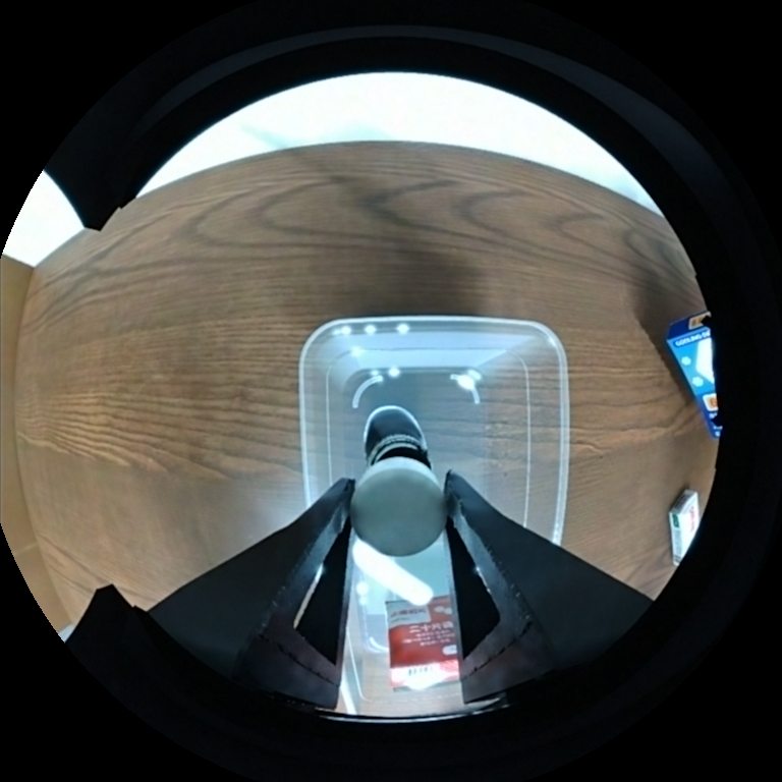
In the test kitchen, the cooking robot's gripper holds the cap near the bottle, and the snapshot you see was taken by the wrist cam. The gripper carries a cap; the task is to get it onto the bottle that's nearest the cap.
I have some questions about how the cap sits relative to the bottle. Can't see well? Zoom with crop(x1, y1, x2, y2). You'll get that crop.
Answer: crop(340, 430, 470, 560)
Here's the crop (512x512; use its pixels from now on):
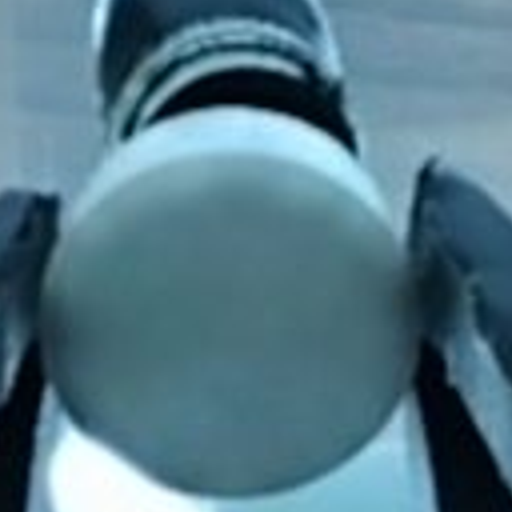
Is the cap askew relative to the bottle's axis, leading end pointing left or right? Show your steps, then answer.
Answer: Leading end at (230, 274)
10 mm back along its center line: (230, 314)
If it were straight, that would be at (240, 316)
The difference has a component of 8.8 px left
At about 12.9 px/mm, that's 8.8 / 12.9 = 0.7 mm
Its tail end leans asin(0.7 / 10) = 4° that way, so its leading end points right
Answer: right
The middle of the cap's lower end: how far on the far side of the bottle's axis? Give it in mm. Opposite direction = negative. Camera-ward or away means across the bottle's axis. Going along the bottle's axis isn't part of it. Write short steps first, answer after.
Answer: Leading end at (230, 274), bottle at (246, 180)
Gap along the axis ≈ 20.6 mm
Pushed straight on, it lands at (215, 208)
Its miss has a component of 19.0 px farther from the camera
Scale that way ≈ 9.12 px/mm
Offset = 19.0 / 9.12 = 2.1 mm
Answer: 2.1
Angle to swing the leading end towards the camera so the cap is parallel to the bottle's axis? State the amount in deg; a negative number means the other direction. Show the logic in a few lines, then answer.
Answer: Leading end at (230, 274)
10 mm back along its center line: (230, 314)
If it were straight, that would be at (240, 316)
The difference has a component of 3.9 px closer to the camera
At about 11.62 px/mm, that's 3.9 / 11.62 = 0.3 mm
Its tail end leans asin(0.3 / 10) = 2° that way, so its leading end points farther from the camera
Answer: 2
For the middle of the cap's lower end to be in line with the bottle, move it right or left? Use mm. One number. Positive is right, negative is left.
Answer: 3.9
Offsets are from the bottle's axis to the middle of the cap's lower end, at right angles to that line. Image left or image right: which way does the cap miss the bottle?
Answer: Image left
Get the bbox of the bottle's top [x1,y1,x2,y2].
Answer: [128, 65, 362, 288]
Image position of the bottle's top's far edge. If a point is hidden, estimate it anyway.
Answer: (276, 284)
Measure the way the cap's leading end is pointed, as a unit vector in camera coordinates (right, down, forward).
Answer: [0.03, 0.05, 1.00]
